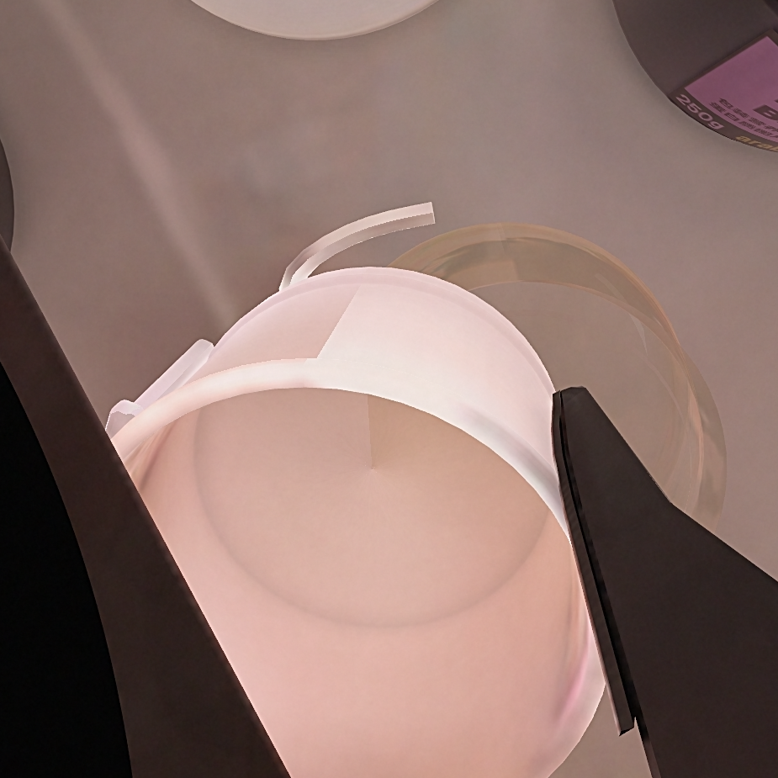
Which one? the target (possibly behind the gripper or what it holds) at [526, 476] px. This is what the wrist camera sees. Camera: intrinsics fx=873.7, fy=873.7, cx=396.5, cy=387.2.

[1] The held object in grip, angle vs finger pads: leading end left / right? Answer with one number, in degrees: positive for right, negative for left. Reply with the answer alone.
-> -1
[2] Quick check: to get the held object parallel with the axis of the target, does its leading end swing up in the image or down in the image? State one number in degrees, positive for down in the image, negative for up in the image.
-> 11
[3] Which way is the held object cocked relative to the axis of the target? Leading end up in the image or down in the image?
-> up
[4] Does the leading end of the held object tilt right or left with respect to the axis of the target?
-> right
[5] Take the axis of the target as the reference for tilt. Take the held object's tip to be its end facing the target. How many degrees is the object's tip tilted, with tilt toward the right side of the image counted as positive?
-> 3°
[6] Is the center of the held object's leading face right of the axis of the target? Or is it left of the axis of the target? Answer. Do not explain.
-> left
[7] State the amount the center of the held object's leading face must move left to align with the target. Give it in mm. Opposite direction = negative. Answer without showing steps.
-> -26.4
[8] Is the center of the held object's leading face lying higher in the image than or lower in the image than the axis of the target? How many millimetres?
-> 7.9 mm higher
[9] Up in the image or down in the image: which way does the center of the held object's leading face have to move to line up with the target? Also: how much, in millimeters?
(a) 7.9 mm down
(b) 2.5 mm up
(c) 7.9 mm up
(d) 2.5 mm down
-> a
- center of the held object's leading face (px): (378, 446)
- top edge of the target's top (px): (532, 278)
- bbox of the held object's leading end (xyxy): [200, 266, 564, 602]
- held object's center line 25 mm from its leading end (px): (358, 517)
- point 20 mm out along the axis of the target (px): (537, 510)
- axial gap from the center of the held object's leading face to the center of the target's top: 10.2 mm
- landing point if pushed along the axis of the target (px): (382, 432)
